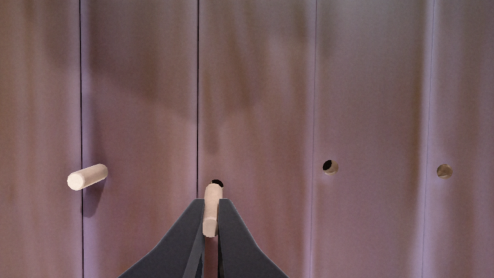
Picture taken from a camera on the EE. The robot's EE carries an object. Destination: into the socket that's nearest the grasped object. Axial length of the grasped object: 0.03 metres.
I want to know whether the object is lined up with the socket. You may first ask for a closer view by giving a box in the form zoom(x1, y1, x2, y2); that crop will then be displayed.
zoom(150, 150, 250, 250)
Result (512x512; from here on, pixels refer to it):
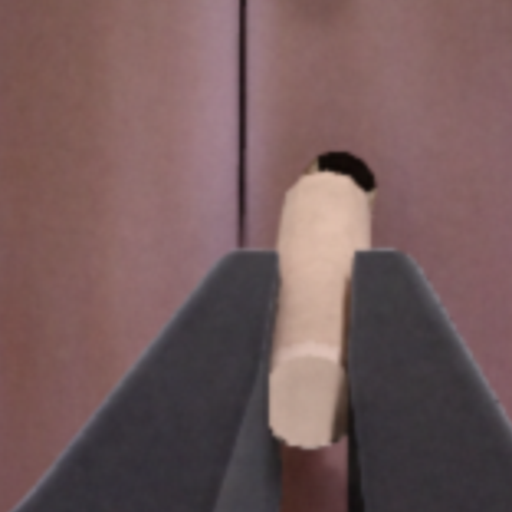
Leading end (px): (326, 210)
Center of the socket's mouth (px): (337, 191)
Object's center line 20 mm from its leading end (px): (315, 326)
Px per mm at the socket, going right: 14.6
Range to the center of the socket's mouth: 14.2 cm
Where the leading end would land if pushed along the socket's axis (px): (342, 180)
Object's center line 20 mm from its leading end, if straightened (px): (287, 285)
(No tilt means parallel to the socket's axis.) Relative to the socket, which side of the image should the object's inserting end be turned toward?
Right
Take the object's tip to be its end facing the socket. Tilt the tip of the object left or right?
Right
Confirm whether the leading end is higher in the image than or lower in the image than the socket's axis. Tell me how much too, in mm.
0.7 mm higher
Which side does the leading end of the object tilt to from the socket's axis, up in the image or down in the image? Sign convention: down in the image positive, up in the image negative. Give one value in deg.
-6
